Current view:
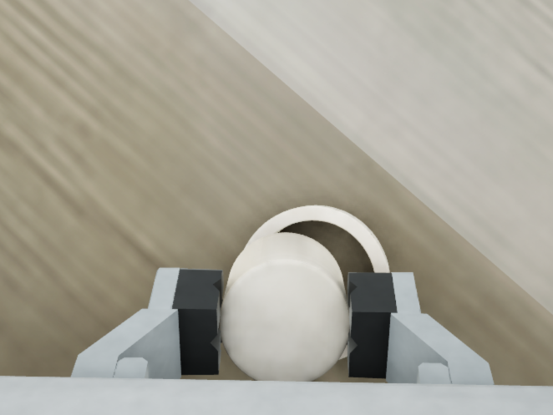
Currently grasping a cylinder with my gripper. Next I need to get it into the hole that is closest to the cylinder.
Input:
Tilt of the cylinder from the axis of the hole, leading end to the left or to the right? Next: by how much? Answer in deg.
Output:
5 degrees left
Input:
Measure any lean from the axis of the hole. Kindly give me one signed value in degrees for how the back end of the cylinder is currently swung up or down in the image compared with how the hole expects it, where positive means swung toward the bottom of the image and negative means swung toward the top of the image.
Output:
+10°
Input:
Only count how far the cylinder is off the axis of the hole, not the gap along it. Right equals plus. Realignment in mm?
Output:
6.2 mm
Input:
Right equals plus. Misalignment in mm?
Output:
-6.2 mm
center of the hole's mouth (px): (312, 284)
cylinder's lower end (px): (285, 288)
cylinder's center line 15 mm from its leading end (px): (285, 306)
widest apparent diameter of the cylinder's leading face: 116 px
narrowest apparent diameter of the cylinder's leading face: 112 px
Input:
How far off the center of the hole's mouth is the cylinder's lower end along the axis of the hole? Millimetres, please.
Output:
Hard to tell when looking along the axis: probably 0 to 13 mm. A side view would settle it.
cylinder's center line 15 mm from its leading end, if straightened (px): (279, 295)
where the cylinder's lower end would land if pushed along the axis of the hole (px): (288, 285)
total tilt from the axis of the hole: 11 degrees
